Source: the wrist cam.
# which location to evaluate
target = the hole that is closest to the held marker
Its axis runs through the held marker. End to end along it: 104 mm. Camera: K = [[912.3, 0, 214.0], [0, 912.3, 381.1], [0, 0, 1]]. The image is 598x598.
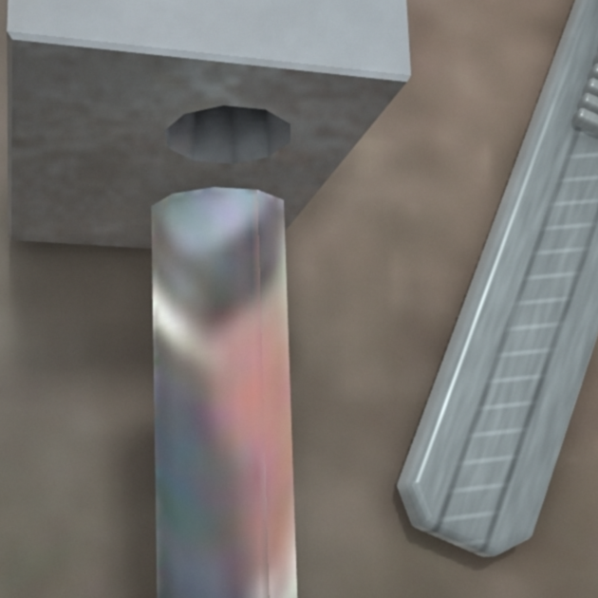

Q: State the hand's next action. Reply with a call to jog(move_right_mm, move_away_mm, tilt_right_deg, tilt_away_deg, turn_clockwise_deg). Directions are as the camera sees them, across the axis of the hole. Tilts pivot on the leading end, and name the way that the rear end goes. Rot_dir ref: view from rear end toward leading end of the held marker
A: jog(1.2, 7.9, -1, -4, 0)
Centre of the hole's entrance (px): [228, 136]
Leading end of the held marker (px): [218, 209]
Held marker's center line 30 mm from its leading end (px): [225, 494]
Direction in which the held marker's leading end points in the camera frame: [-0.02, -0.99, 0.13]
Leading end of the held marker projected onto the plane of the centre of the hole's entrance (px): [216, 103]
